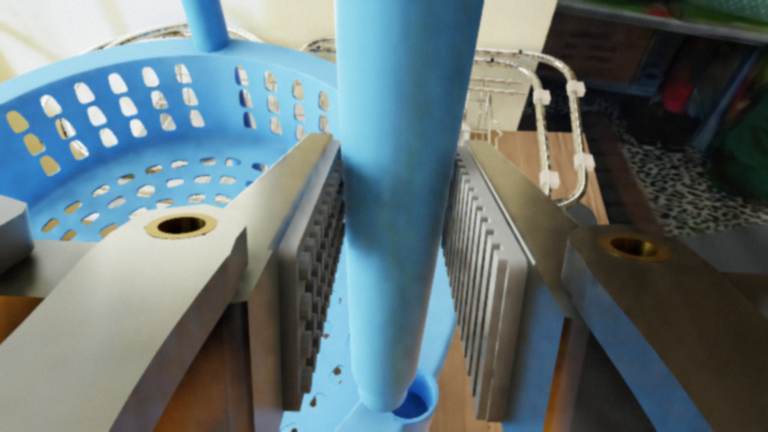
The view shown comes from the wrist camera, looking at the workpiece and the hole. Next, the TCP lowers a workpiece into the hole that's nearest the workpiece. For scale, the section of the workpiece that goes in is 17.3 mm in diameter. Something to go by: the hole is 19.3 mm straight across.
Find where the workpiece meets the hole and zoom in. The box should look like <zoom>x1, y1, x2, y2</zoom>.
<zoom>280, 222, 490, 432</zoom>
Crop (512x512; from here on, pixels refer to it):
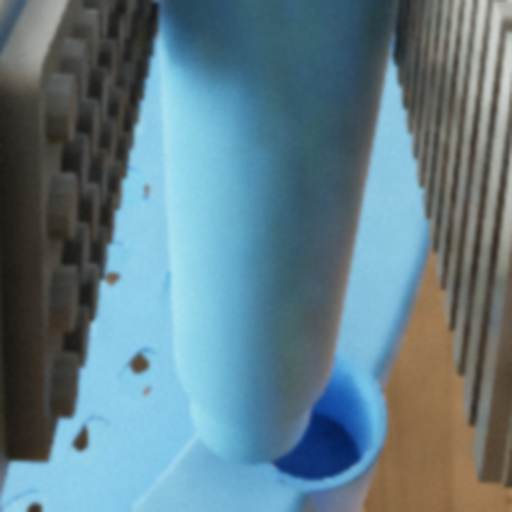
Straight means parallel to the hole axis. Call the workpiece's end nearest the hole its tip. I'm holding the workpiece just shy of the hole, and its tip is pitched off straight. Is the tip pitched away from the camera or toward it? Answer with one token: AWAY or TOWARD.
TOWARD
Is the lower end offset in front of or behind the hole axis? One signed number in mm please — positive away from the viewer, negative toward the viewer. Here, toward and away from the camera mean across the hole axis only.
-3.3
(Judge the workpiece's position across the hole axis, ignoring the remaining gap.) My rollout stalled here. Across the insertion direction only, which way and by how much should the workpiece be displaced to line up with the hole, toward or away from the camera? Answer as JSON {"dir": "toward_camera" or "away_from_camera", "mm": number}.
{"dir": "away_from_camera", "mm": 3.3}
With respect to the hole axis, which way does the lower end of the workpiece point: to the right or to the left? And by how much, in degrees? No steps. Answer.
0°
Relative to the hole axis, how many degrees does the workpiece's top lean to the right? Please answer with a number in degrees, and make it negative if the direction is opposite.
0
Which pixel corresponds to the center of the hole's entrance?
[312, 413]
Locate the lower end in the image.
[250, 406]
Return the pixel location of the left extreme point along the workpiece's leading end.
[191, 400]
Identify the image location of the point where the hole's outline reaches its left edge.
[248, 406]
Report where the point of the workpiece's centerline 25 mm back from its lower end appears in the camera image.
[255, 330]
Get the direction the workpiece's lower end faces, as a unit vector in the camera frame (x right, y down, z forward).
[-0.03, 0.65, 0.76]
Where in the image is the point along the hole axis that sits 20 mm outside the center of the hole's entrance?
[319, 363]
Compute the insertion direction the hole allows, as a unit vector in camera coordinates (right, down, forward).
[-0.01, 0.61, 0.79]
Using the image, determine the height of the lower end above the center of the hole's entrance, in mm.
9.4
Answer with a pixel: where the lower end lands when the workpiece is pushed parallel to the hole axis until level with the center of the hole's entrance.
[249, 428]
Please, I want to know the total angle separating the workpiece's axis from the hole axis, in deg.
3
